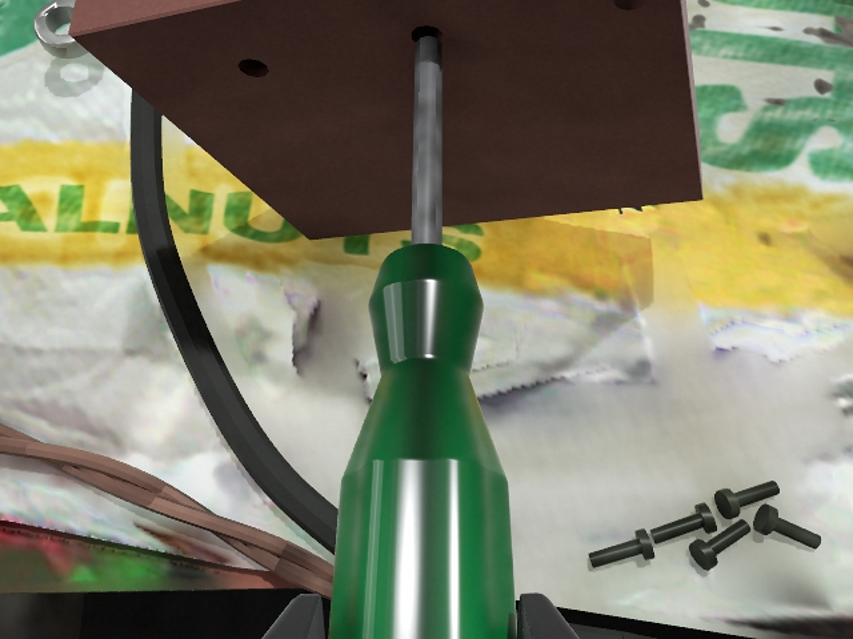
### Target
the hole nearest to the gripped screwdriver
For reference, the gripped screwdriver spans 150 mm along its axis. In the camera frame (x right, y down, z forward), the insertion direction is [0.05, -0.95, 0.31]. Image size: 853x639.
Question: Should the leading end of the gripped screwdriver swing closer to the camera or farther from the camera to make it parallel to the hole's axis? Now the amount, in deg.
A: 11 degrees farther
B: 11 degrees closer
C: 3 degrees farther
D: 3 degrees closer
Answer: B
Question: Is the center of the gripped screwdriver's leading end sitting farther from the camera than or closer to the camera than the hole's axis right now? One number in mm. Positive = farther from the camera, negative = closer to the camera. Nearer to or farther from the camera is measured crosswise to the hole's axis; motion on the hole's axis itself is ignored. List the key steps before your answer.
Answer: Leading end at (428, 44), hole at (427, 36)
Gap along the axis ≈ 1.3 mm
Pushed straight in, it lands at (428, 39)
Its miss has a component of 2.7 px farther from the camera
Scale that way ≈ 3.36 px/mm
Offset = 2.7 / 3.36 = 0.8 mm
Answer: 0.8
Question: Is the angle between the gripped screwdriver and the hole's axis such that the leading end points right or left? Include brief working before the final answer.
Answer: Leading end at (428, 44)
50 mm back along its center line: (426, 271)
If it were straight, that would be at (413, 295)
The difference has a component of 11.6 px right
At about 6.11 px/mm, that's 11.6 / 6.11 = 1.9 mm
Its back end leans asin(1.9 / 50) = 2° that way, so its leading end points left
Answer: Left
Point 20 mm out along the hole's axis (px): (421, 130)
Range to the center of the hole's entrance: 16.6 cm
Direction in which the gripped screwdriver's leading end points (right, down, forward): [0.01, -0.88, 0.48]
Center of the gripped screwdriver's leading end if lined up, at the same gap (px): (426, 41)
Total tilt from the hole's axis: 11 degrees
